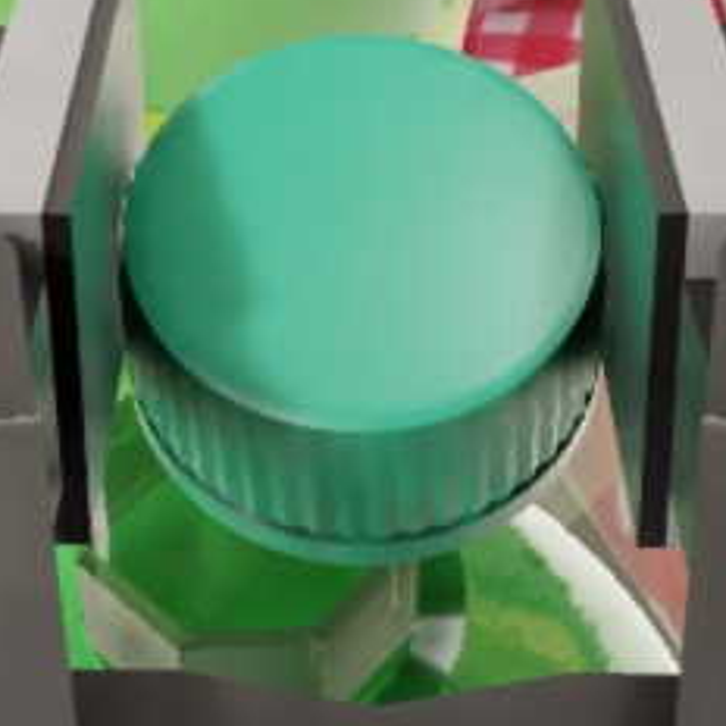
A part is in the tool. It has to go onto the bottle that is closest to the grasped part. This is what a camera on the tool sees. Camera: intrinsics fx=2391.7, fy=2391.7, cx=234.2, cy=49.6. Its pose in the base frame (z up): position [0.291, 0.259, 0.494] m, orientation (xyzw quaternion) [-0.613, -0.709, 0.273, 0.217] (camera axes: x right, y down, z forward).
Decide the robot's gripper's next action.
Swing the part's top 3 degrees away from the camera, pivoting on its bottom. Move the part 8.3 mm left and 1.8 mm towards the camera. Then slide it straight on.
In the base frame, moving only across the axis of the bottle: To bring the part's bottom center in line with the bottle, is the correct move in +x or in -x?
+x
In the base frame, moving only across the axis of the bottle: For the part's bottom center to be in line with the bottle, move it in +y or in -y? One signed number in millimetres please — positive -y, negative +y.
+8.0
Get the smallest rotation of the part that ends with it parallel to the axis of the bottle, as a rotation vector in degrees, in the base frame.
[-1, -3, 0]
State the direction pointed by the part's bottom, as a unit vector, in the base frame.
[-0.05, 0.02, -1.00]
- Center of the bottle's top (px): (244, 492)
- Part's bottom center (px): (362, 351)
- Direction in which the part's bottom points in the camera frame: [0.05, 0.62, 0.79]
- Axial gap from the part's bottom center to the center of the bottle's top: 15.3 mm
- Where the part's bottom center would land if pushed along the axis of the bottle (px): (359, 469)
